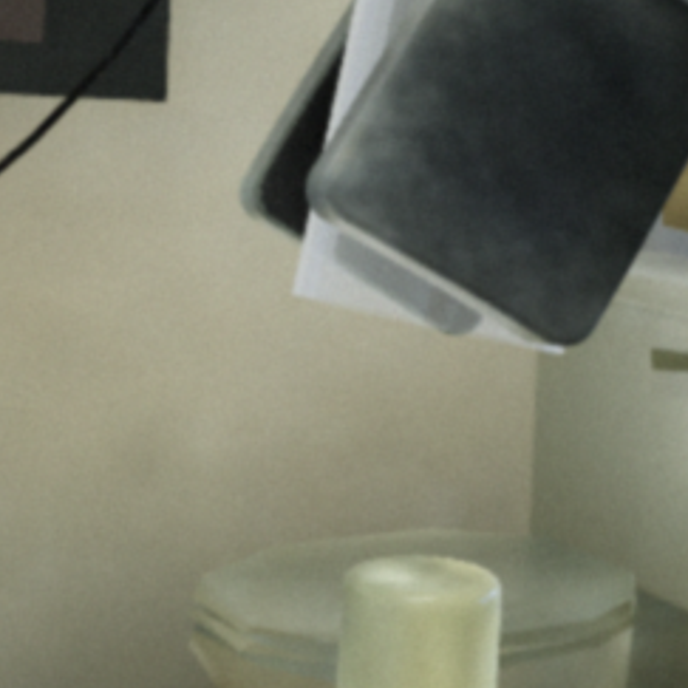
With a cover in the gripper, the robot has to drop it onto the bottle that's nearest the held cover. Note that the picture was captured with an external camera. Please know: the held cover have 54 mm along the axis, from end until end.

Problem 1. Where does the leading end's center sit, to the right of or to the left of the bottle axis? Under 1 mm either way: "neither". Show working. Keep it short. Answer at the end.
Leading end at [428, 324], bottle at [422, 573]
Gap along the axis ≈ 18.4 mm
Pushed straight on, it lands at [414, 556]
Its miss has a component of 8.6 px to the left
Scale that way ≈ 13.08 px/mm
Offset = 8.6 / 13.08 = 0.7 mm
Final answer: neither
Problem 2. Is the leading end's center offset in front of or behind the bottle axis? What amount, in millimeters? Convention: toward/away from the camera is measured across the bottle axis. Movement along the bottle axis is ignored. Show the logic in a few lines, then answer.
Leading end at [428, 324], bottle at [422, 573]
Gap along the axis ≈ 18.4 mm
Pushed straight on, it lands at [414, 556]
Its miss has a component of 16.9 px away from the viewer
Scale that way ≈ 3.49 px/mm
Offset = 16.9 / 3.49 = 4.8 mm
Final answer: behind, 4.8 mm
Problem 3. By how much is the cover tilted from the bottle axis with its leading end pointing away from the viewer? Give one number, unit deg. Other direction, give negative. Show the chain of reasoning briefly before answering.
If it were straight, the cover would be seen about 82° from end-on
It's seen about 89° from end-on
Its upper end leans 89 - 82 = 7° away from the viewer, so its leading end points toward the viewer
Final answer: -7
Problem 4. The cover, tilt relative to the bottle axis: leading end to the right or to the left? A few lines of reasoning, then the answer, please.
Leading end at [428, 324]
10 mm back along its center line: [456, 197]
If it were straight, that would be at [436, 194]
The difference has a component of 20.8 px to the right
At about 13.18 px/mm, that's 20.8 / 13.18 = 1.6 mm
Its upper end leans asin(1.6 / 10) = 9° that way, so its leading end points to the left
Final answer: left
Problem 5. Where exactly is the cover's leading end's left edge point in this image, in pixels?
[290, 293]
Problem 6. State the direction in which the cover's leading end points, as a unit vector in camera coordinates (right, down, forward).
[-0.22, 0.98, 0.01]
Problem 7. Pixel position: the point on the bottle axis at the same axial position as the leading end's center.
[436, 334]
